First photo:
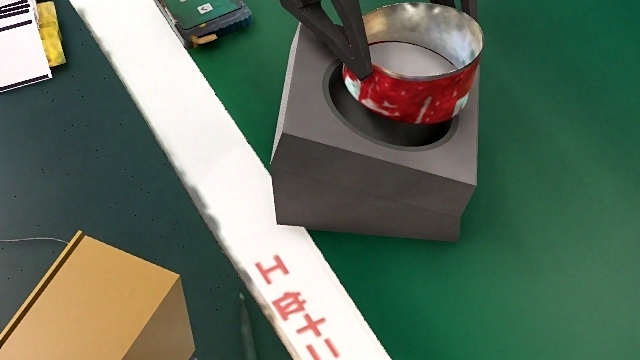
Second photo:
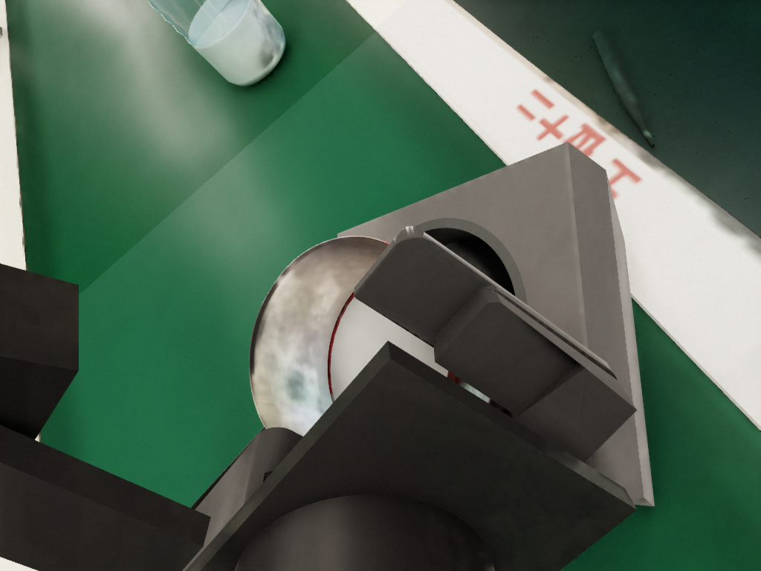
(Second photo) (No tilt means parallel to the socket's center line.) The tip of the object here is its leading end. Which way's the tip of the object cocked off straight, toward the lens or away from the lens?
Away
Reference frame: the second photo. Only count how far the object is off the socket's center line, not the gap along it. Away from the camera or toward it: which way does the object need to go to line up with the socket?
toward
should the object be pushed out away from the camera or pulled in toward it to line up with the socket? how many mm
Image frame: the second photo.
pulled in toward the camera, 3.4 mm
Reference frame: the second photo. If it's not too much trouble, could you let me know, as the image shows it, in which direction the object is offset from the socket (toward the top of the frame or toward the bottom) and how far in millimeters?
Toward the bottom of the frame, 14.8 mm
